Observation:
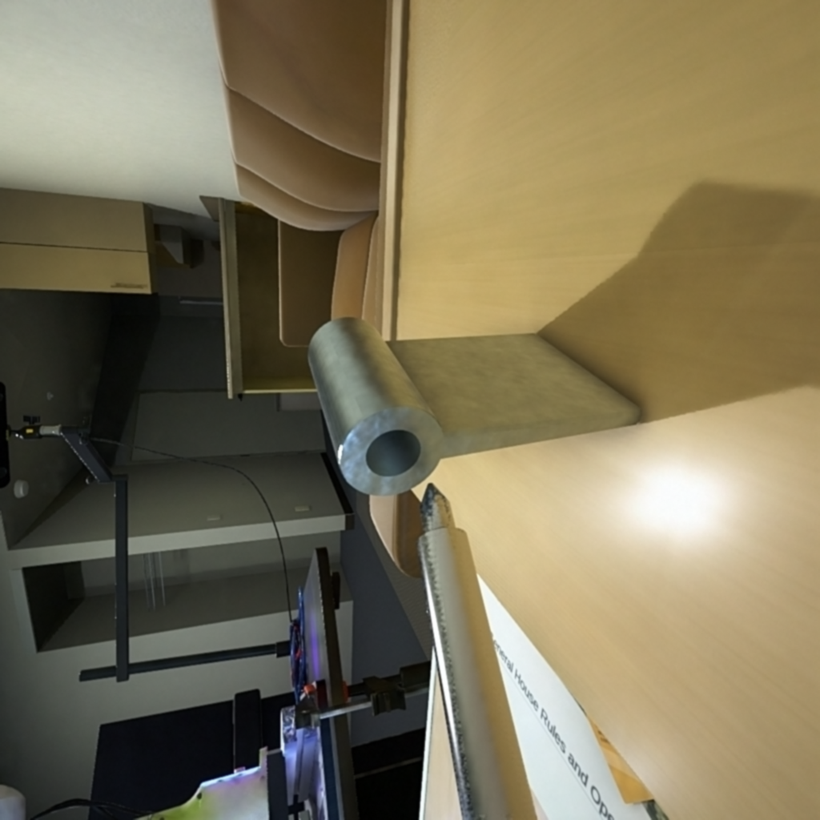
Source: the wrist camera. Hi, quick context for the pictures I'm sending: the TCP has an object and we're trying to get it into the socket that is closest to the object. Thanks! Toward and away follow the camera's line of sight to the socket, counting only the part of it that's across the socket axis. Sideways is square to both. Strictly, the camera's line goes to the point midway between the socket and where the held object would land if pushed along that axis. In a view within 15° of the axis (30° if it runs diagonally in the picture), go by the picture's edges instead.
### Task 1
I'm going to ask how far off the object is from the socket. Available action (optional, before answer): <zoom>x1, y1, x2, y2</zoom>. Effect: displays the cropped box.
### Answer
<zoom>300, 370, 570, 640</zoom>
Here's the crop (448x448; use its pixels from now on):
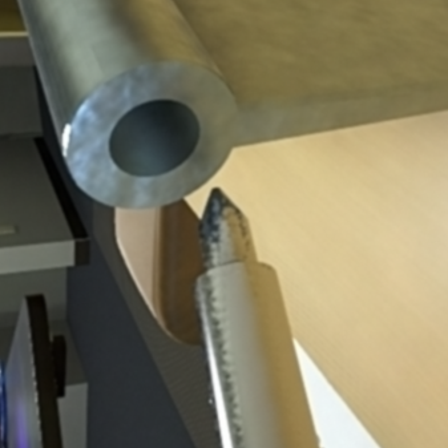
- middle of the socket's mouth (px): (155, 139)
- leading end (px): (215, 189)
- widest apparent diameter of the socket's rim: 95 px
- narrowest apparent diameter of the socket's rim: 73 px
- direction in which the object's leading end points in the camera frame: [-0.14, -0.74, 0.66]
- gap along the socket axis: 3 mm
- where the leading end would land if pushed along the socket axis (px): (208, 175)
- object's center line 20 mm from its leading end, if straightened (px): (283, 317)
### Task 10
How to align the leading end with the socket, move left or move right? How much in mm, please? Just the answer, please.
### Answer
left, 4 mm
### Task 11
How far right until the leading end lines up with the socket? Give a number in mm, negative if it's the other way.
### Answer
-4
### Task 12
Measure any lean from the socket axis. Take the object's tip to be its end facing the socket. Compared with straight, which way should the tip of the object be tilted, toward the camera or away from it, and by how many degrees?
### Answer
Away from the camera, 13°
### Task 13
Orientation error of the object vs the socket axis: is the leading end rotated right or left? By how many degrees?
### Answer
right, 14°
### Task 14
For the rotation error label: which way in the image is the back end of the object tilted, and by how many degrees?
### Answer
Left, 14°
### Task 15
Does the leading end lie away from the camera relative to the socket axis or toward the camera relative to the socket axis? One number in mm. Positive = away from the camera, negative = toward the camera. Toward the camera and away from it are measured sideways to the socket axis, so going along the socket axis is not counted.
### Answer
9
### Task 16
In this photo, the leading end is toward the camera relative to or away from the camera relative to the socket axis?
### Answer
away
